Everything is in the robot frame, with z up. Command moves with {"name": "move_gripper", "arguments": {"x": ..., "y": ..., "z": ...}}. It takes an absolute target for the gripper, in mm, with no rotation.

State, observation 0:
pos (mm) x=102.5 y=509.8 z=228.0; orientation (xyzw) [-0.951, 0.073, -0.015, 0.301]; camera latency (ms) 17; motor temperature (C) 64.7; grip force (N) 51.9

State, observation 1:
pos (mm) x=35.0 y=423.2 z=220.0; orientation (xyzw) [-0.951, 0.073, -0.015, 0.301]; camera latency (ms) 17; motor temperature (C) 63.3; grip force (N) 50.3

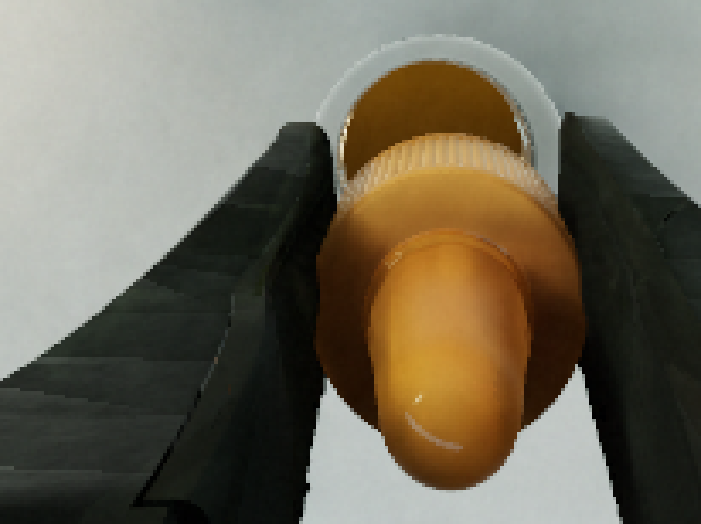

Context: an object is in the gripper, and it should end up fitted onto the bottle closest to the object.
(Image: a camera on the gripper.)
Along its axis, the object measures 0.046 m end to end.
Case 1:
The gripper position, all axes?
x=35.0 y=423.2 z=220.0

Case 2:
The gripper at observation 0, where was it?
x=102.5 y=509.8 z=228.0
